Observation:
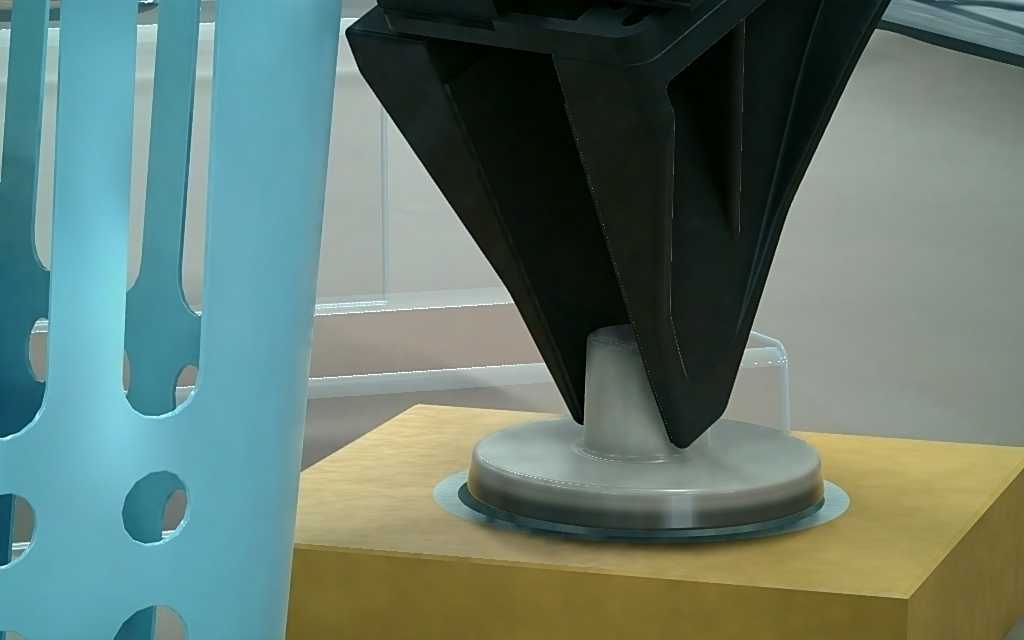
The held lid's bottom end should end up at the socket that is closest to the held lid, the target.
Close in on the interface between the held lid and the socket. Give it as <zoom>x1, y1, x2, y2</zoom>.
<zoom>414, 30, 1024, 640</zoom>
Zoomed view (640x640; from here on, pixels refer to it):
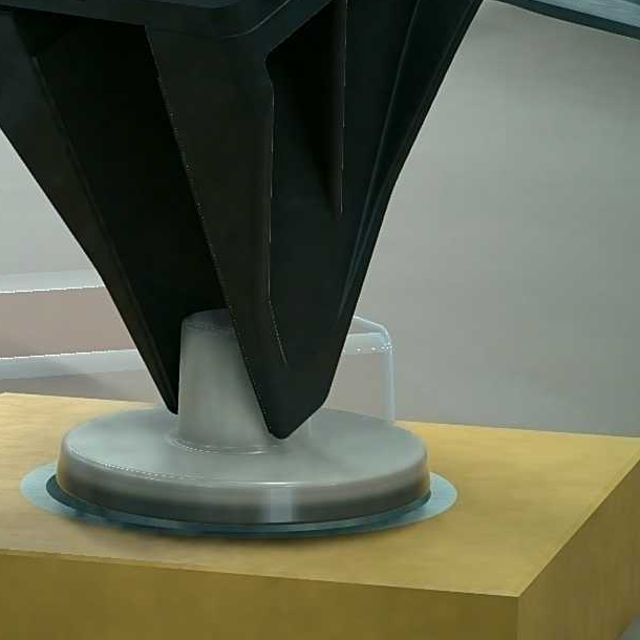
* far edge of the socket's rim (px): (239, 448)
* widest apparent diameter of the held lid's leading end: 375 px
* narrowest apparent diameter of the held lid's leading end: 87 px
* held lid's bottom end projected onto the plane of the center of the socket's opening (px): (242, 506)
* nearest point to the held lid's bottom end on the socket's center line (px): (238, 462)
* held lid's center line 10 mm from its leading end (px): (244, 421)
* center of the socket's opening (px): (238, 488)
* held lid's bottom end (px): (243, 480)

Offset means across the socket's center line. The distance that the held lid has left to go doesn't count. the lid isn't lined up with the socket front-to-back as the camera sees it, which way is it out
forward, toward the camera

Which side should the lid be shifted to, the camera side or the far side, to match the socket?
The far side, 13.8 mm.

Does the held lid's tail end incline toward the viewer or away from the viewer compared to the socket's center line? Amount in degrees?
1° toward

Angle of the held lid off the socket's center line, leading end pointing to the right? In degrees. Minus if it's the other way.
0
